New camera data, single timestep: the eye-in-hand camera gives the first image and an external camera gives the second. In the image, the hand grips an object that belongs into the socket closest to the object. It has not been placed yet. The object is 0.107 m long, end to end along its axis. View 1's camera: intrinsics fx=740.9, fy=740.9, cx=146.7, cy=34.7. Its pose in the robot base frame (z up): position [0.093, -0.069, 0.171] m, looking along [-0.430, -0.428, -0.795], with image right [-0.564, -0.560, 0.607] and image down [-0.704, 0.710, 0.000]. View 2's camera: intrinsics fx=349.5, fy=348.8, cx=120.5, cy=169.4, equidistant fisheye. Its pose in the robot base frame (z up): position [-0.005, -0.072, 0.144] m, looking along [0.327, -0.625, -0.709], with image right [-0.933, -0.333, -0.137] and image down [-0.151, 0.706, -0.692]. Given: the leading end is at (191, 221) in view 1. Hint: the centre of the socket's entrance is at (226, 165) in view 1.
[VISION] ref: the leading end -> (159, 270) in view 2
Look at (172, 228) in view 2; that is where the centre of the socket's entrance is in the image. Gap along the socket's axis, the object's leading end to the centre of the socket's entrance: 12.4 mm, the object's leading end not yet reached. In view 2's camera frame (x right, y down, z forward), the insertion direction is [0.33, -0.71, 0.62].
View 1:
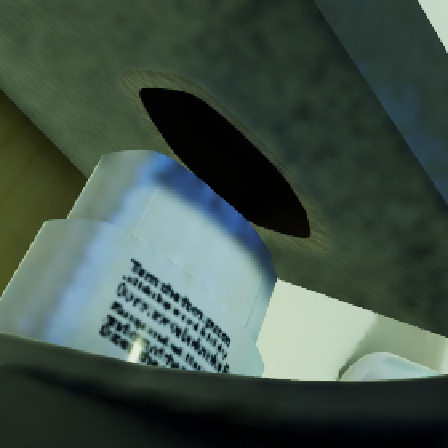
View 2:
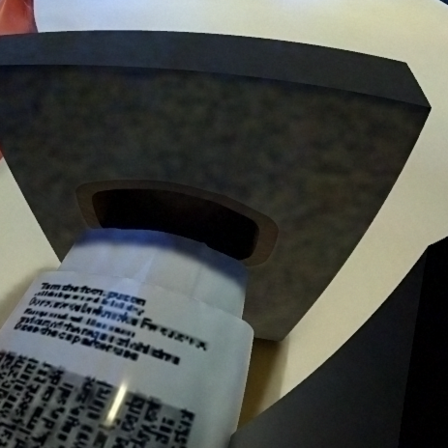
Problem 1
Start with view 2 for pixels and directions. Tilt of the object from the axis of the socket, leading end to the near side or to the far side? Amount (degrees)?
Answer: Far side, 13 degrees

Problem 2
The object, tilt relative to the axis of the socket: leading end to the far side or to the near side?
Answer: Far side
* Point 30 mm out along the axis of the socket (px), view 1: (133, 306)
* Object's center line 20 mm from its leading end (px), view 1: (145, 326)
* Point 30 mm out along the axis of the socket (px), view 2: (134, 341)
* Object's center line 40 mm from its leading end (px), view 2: (90, 436)
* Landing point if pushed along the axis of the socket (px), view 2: (173, 227)
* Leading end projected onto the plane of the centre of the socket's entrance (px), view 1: (227, 166)

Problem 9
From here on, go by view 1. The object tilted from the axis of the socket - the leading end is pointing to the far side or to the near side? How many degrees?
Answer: Far side, 10 degrees

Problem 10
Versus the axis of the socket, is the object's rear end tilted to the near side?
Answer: Yes

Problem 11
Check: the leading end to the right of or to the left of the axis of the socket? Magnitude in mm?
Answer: 0 mm
